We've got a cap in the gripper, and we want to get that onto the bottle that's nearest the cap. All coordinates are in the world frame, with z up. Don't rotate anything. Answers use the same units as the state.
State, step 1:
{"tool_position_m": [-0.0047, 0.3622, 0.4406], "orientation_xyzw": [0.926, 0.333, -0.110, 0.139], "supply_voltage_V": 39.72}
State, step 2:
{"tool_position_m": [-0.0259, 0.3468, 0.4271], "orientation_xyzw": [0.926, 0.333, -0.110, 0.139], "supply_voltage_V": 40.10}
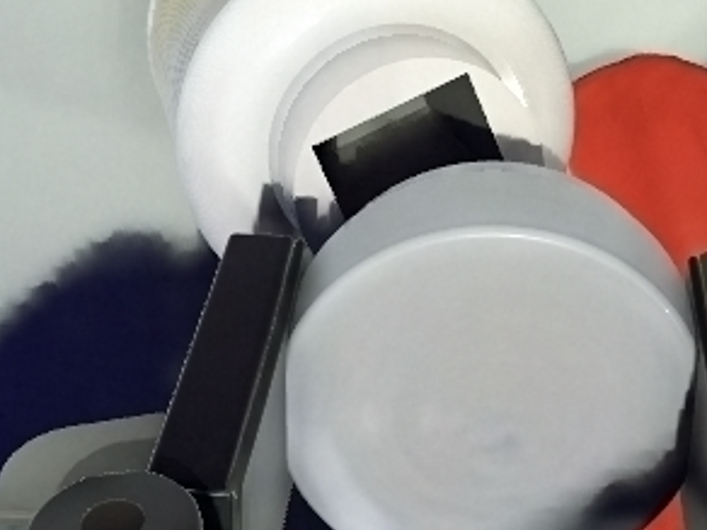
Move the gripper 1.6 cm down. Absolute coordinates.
[-0.0259, 0.3468, 0.4111]

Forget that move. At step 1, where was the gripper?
[-0.0047, 0.3622, 0.4406]
